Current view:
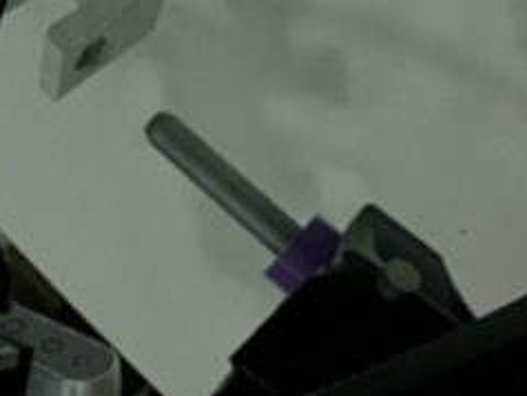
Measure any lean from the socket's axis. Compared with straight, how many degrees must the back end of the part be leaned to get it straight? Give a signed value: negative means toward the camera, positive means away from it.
-3°

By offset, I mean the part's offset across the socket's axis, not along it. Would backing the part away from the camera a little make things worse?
Yes

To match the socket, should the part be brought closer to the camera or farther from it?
Closer

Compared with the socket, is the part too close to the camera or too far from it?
Too far

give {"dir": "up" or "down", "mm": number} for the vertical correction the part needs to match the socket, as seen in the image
{"dir": "up", "mm": 2}

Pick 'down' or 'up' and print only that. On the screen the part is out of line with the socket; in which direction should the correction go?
up

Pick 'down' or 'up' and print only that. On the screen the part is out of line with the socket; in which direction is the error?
down
